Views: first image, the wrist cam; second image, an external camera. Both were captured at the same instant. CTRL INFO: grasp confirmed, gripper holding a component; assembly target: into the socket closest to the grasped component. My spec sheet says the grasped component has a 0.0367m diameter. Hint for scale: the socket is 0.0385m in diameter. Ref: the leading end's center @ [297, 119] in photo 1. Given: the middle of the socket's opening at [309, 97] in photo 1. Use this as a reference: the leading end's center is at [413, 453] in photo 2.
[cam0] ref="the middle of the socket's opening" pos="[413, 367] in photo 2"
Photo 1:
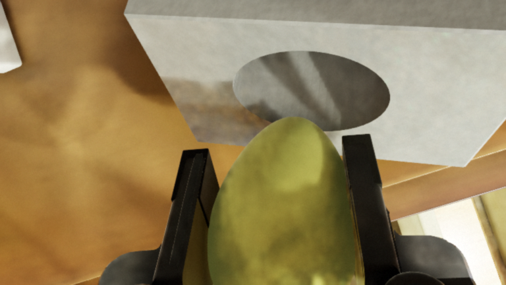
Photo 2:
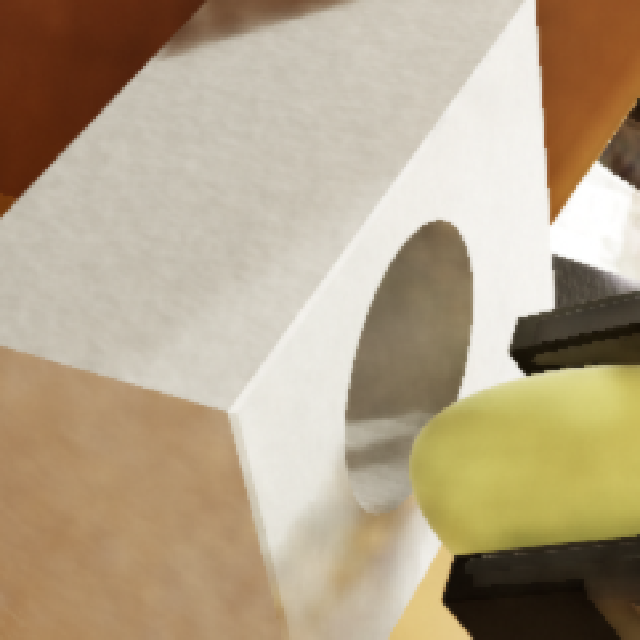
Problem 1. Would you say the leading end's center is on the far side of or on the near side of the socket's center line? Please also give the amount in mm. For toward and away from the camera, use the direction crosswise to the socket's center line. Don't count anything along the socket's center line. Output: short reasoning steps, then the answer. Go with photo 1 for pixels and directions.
Photo 1: leading end at [297, 119], socket at [309, 97]
Photo 2: leading end at [413, 453], socket at [413, 367]
Let g be the gap along the axis, d the offset away from photo 1's camera, and s the offset to the right in photo 1
s ≈ -2.3 mm
In photo 1 it looks 6.4 mm out along the axis: 0.87 g + 0.5 d + 0.01 s = 6.4
In photo 2 it looks 10.9 mm across the axis (down is positive): 0.74 d - 0.67 s = 10.9
Solving: g = 0.1 mm, d = 12.6 mm
Final answer: 12.6 mm to the far side
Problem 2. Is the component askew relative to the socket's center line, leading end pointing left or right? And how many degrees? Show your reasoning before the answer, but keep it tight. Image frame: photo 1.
Leading end at [297, 119]
30 mm back along its center line: [284, 227]
If it were straight, that would be at [283, 227]
The difference has a component of 1.1 px right
At about 4.05 px/mm, that's 1.1 / 4.05 = 0.3 mm
Its tail end leans asin(0.3 / 30) = 1° that way, so its leading end points left
Final answer: 1° left
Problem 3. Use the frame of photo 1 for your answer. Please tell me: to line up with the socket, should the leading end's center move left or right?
Right
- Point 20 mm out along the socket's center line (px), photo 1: [299, 172]
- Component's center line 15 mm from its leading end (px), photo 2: [529, 485]
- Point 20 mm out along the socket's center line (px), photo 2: [573, 407]
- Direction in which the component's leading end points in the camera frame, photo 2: [-0.77, -0.17, 0.61]
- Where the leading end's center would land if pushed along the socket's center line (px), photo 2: [412, 452]
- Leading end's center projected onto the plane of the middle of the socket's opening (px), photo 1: [297, 119]
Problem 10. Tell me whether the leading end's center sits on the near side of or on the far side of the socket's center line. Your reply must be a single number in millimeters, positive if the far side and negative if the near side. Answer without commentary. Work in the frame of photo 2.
7.1
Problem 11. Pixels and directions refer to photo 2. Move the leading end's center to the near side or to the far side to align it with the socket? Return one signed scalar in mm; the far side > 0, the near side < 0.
-7.1
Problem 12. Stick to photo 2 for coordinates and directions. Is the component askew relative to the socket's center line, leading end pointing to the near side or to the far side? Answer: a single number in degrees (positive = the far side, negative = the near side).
0
